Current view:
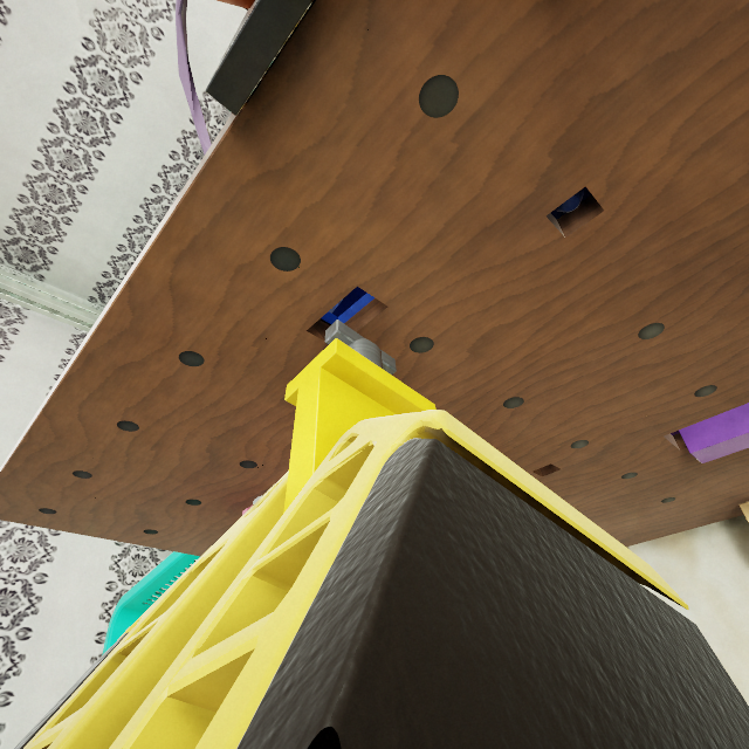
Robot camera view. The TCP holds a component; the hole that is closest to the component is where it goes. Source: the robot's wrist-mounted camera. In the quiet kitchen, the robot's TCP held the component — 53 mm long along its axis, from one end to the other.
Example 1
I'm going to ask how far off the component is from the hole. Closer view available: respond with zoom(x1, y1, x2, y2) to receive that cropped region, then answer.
zoom(230, 200, 480, 450)
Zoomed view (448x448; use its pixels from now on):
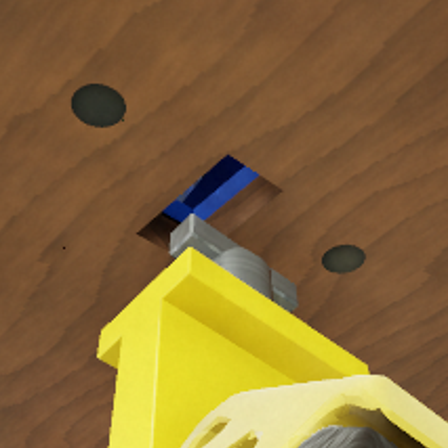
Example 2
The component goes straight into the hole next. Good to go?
No. Tilt the component's tail end 11.3° further from the camera, pivoting on its leading end. Shift the component 3 mm to the left and 4 mm further from the camera. Then guide it straight in.
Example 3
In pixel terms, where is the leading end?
(235, 259)
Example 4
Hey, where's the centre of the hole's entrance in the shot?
(207, 212)
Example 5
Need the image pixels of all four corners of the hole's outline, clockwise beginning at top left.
(137, 233), (228, 154), (282, 189), (190, 262)
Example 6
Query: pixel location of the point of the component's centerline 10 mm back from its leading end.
(236, 317)
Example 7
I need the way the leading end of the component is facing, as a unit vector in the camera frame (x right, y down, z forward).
[-0.04, -0.66, 0.75]
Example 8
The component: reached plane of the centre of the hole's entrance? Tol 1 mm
no
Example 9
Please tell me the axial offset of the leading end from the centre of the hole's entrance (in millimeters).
12 mm
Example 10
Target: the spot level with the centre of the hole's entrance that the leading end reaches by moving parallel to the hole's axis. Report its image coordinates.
(231, 188)
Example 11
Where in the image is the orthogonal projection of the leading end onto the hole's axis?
(209, 283)
